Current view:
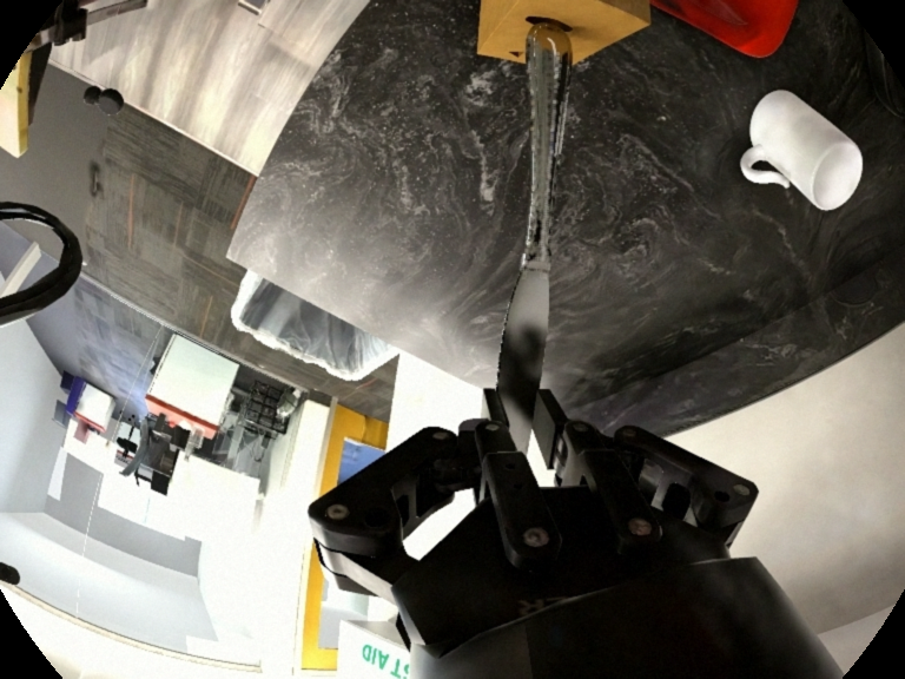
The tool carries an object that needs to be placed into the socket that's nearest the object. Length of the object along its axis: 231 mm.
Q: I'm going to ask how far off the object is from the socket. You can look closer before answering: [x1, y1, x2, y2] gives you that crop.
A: [470, 0, 640, 170]
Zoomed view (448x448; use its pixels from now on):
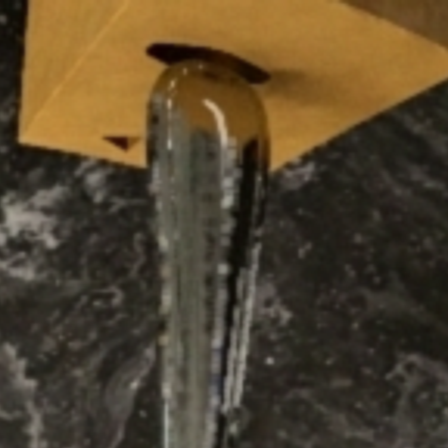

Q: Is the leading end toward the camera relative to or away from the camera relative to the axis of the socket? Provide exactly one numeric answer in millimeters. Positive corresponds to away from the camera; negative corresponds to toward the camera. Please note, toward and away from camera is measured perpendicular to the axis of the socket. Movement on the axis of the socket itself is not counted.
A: -0.1

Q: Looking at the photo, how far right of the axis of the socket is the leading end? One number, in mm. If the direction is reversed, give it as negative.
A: 0.2

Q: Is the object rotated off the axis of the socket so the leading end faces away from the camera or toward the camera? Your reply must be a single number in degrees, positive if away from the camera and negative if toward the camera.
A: 5
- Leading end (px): (209, 66)
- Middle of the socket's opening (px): (208, 63)
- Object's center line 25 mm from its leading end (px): (208, 178)
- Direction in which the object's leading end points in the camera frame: [0.07, -0.96, -0.29]

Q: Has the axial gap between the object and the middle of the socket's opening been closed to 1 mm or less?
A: Yes
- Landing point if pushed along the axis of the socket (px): (209, 63)
